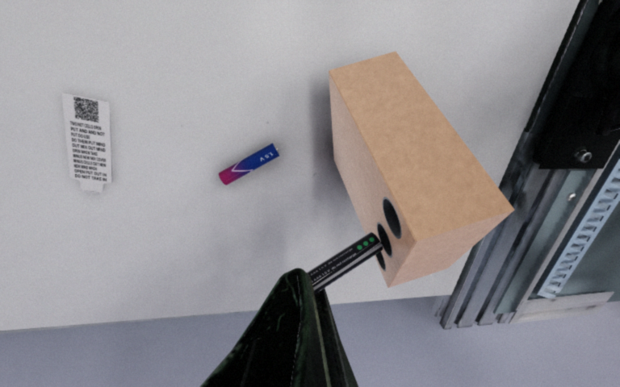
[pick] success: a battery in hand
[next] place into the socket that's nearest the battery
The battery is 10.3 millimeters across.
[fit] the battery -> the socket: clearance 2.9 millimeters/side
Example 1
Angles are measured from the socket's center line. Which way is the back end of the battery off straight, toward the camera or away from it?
Toward the camera, by 5.2°.
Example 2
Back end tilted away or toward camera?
toward
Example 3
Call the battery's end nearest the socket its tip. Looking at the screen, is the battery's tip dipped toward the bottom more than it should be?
No
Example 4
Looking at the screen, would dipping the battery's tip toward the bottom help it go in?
Yes
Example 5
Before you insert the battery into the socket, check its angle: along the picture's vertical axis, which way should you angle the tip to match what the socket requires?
Down
